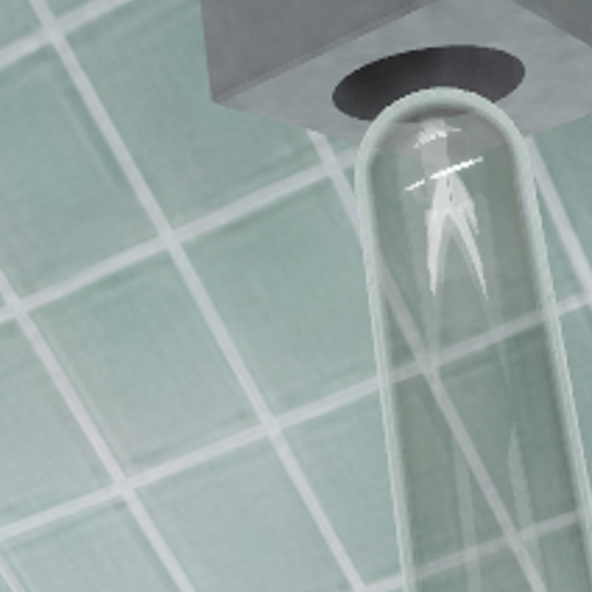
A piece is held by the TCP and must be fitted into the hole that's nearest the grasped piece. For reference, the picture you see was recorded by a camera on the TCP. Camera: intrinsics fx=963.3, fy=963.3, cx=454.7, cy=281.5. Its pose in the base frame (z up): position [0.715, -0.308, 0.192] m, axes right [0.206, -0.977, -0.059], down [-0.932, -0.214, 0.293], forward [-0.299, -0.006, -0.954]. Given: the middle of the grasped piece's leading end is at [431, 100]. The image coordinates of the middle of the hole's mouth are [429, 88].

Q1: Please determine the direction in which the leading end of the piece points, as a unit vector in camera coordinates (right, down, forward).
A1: [-0.14, -0.94, 0.31]

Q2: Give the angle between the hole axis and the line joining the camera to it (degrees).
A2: 69°

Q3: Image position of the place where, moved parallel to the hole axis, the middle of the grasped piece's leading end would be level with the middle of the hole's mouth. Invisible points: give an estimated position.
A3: [430, 95]

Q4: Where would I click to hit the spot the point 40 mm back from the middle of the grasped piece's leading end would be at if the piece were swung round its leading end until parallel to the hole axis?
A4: [487, 462]

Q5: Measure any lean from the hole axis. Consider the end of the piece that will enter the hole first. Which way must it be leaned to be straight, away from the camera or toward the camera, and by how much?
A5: Toward the camera, 8°

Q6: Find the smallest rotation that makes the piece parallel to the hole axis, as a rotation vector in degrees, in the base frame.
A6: [3, -8, -1]

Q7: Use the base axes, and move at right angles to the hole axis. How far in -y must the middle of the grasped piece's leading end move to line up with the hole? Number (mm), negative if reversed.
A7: -0.2

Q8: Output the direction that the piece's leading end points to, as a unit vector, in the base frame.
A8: [0.75, 0.34, -0.56]

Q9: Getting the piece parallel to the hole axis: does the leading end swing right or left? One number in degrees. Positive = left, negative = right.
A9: 0

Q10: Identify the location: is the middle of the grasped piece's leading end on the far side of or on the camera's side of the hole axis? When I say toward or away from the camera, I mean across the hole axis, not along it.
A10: Far side

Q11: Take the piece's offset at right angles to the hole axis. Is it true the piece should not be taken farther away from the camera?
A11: Yes

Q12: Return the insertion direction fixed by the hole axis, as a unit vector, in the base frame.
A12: [0.82, 0.35, -0.44]
